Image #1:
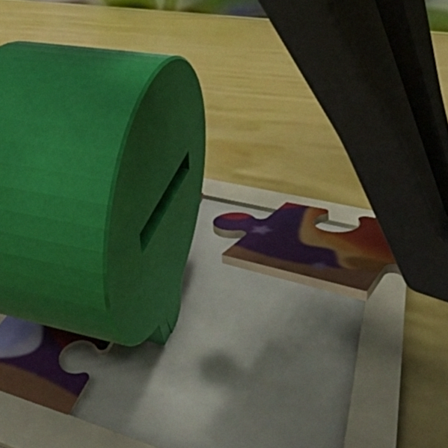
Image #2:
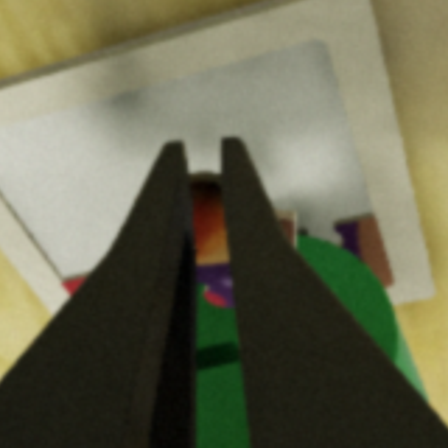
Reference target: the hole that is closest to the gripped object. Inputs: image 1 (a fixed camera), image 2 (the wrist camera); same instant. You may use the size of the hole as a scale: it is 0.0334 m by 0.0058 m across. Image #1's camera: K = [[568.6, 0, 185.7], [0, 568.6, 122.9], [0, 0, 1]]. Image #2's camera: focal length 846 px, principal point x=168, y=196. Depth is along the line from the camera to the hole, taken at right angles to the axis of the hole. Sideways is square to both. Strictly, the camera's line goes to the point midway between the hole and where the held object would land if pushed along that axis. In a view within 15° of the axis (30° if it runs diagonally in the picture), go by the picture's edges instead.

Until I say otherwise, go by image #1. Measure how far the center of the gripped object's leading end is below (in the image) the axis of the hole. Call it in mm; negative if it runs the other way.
3.2

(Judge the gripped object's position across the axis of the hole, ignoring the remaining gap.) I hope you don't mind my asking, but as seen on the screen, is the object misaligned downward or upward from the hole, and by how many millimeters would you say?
Downward, 3.2 mm

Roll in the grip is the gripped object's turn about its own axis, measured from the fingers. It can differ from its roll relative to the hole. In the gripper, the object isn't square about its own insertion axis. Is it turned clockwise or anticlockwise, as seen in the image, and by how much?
clockwise, 11°

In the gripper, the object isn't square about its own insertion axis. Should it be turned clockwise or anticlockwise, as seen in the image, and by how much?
anticlockwise, 11°

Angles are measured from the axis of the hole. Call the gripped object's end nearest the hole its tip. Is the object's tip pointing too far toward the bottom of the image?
No

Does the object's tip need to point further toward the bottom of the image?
Yes

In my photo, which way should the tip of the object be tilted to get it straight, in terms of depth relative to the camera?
Toward the camera

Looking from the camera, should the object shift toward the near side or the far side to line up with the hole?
Near side

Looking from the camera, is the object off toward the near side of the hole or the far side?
Far side

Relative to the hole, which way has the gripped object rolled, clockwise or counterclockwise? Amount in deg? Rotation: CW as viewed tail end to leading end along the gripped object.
13 degrees clockwise

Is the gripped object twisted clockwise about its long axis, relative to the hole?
yes
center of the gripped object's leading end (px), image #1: x=216, y=221
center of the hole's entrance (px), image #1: x=167, y=198
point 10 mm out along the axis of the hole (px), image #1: x=208, y=205
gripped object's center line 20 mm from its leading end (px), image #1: x=296, y=238
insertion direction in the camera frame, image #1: [-0.95, -0.12, 0.28]
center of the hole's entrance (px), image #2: x=248, y=348
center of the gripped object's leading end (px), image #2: x=228, y=303
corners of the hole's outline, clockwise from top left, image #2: x=180, y=352, x=319, y=321, x=322, y=343, x=180, y=374
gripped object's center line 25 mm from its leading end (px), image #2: x=219, y=248
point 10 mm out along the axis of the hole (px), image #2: x=233, y=324
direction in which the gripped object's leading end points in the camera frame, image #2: [0.13, 0.54, 0.83]
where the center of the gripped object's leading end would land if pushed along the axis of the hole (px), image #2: x=245, y=331
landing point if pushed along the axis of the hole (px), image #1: x=168, y=212

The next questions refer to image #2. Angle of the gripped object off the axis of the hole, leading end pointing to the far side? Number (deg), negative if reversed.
16
